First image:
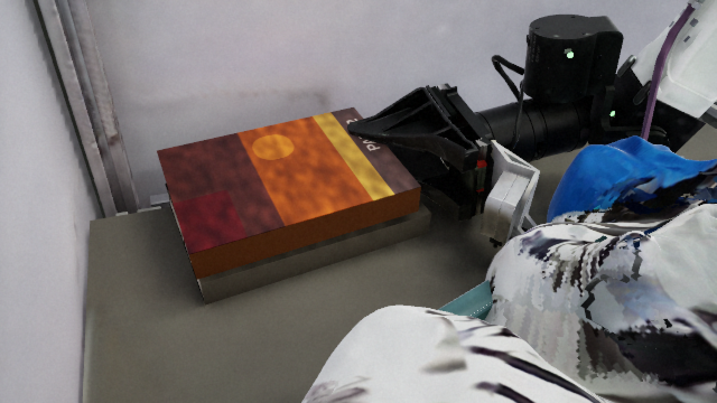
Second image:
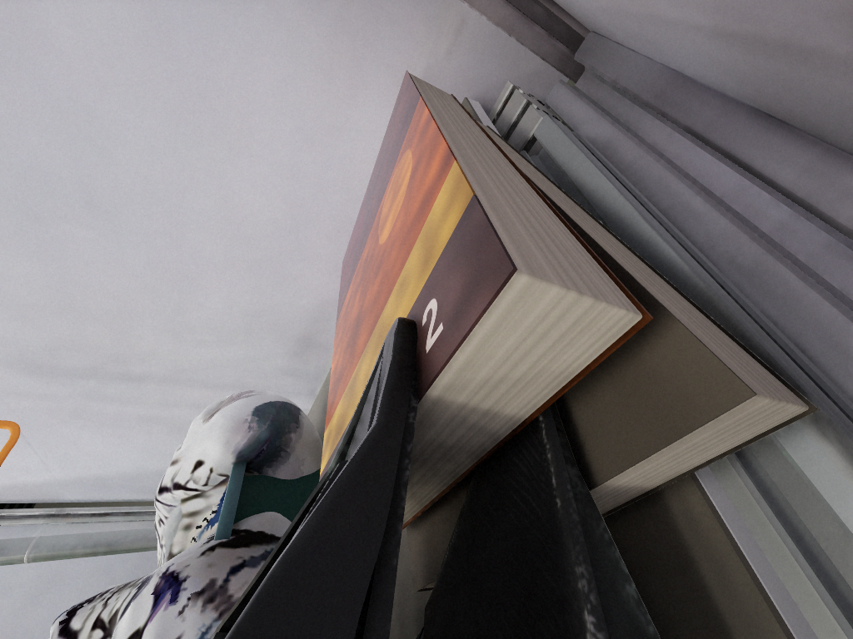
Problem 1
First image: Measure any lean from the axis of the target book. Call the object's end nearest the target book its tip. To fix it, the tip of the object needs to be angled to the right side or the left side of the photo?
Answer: It needs to be angled to the left side.
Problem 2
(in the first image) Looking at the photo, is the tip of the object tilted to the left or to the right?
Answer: To the right.
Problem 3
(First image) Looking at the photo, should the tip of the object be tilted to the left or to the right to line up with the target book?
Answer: To the left.
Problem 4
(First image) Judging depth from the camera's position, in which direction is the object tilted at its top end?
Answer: Toward the camera's position
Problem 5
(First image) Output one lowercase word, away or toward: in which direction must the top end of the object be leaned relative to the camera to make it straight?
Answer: away
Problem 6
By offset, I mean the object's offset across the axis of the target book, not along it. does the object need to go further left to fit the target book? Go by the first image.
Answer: no
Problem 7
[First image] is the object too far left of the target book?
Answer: yes
